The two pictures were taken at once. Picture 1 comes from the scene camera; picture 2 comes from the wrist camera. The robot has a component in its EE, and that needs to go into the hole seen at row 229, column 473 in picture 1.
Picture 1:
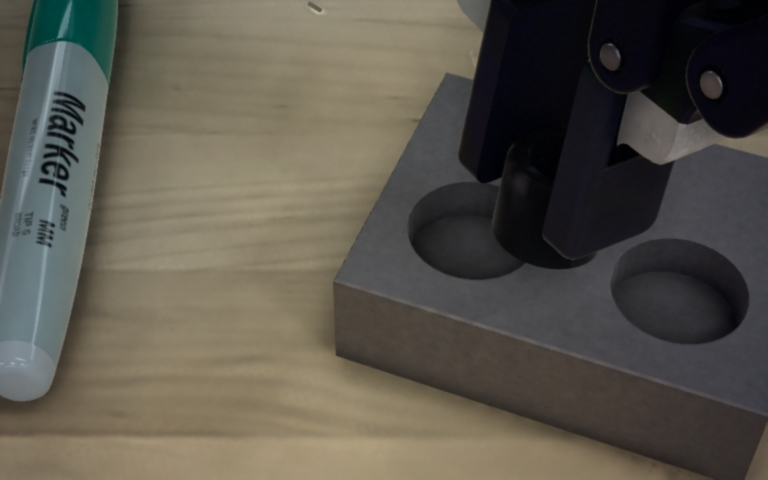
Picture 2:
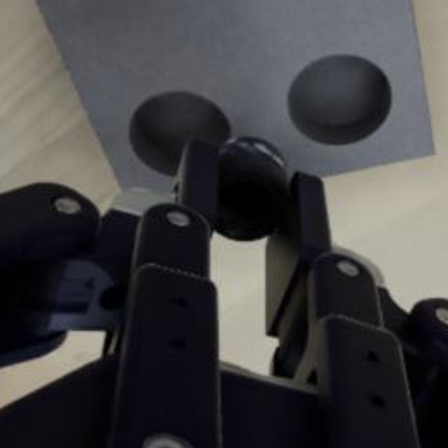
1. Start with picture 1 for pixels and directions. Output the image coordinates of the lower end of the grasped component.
[546, 231]

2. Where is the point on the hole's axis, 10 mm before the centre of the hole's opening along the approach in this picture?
[476, 194]

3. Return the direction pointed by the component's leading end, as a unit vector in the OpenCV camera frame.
[-0.11, 0.74, 0.66]

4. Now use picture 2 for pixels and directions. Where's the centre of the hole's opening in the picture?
[180, 136]

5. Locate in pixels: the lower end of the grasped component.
[246, 174]

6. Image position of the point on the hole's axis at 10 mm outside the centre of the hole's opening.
[176, 157]

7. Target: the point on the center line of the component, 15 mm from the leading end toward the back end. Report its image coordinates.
[245, 203]

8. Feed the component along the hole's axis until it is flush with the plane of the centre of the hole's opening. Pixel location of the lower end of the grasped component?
[247, 145]

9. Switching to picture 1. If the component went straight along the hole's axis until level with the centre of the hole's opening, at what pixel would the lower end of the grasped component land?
[540, 277]

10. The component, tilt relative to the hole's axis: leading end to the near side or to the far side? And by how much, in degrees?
Near side, 8 degrees

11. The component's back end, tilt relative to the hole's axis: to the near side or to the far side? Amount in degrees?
Far side, 8 degrees

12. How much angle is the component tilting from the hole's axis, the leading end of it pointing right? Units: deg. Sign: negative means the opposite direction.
-5

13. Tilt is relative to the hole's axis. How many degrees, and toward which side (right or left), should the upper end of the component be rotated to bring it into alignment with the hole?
5° to the left

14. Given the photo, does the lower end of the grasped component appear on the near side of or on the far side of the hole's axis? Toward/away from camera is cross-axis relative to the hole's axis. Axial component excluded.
Near side
